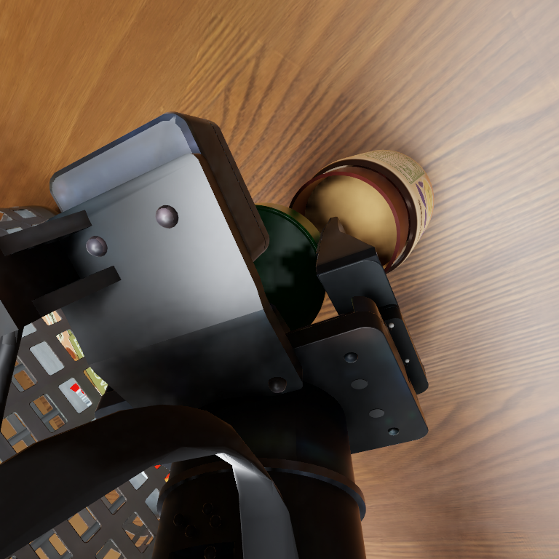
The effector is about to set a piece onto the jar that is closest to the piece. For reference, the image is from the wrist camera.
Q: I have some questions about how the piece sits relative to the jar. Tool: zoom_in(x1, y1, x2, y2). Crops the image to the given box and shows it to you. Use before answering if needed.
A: zoom_in(120, 110, 460, 450)
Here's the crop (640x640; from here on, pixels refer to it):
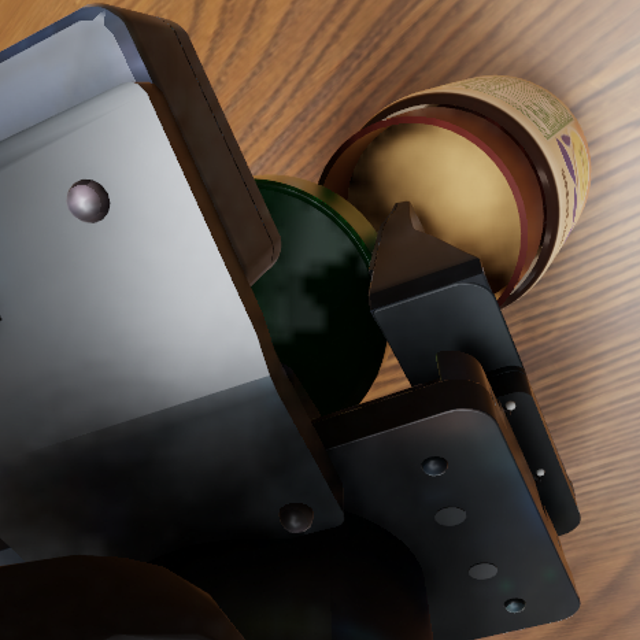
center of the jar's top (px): (412, 232)
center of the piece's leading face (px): (272, 303)
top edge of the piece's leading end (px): (277, 174)
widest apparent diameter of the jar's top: 228 px
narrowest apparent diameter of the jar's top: 208 px
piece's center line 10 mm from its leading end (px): (261, 310)
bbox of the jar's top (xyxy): [312, 116, 527, 337]
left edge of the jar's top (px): (311, 217)
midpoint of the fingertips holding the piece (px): (286, 272)
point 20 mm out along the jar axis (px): (383, 253)
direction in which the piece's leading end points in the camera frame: [0.22, -0.20, 0.95]
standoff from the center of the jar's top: 24.7 mm
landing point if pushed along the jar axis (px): (315, 274)
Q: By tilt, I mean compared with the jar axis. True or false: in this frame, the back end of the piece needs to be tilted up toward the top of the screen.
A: False
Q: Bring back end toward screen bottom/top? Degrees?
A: Toward screen bottom, 11°
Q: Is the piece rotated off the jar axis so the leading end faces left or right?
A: left
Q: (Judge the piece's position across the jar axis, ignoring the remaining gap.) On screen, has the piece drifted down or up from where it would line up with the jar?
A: Down
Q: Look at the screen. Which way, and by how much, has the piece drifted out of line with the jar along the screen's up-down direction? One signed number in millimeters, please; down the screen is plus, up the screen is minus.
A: +16.6 mm
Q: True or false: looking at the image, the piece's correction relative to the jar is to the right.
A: True
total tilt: 19 degrees
